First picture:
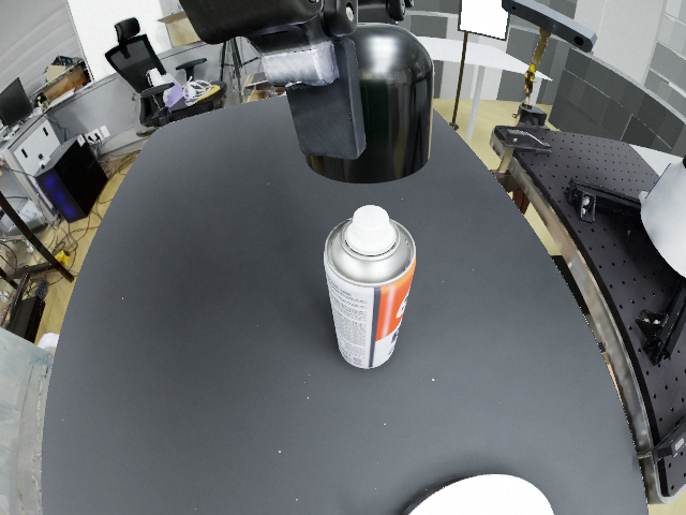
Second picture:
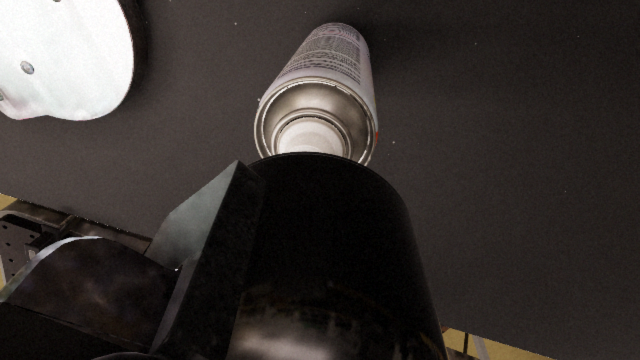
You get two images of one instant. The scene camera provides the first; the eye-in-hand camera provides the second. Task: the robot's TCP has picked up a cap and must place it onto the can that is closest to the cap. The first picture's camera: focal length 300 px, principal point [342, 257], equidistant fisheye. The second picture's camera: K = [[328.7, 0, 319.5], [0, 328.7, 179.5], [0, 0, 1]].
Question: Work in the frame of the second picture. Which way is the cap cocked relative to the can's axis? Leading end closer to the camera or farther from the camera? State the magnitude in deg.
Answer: Farther, 1 degree
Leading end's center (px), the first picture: [367, 148]
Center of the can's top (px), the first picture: [371, 216]
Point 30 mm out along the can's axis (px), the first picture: [371, 165]
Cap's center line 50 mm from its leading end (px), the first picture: [360, 30]
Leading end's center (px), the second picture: [309, 241]
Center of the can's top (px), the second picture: [306, 168]
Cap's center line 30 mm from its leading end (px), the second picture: [297, 354]
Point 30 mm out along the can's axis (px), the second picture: [291, 223]
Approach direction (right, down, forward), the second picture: [0.10, -0.54, 0.84]
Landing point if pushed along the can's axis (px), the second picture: [321, 171]
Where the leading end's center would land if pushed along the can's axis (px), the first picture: [367, 209]
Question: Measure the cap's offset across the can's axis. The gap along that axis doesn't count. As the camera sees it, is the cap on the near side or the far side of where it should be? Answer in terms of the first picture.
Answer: the far side
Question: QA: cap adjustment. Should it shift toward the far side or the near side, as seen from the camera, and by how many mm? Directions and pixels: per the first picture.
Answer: Near side, 5.1 mm
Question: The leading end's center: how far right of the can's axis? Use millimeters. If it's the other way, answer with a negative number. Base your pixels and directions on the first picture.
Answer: -2.0
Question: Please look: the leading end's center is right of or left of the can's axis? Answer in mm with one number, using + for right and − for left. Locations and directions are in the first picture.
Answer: -2.0
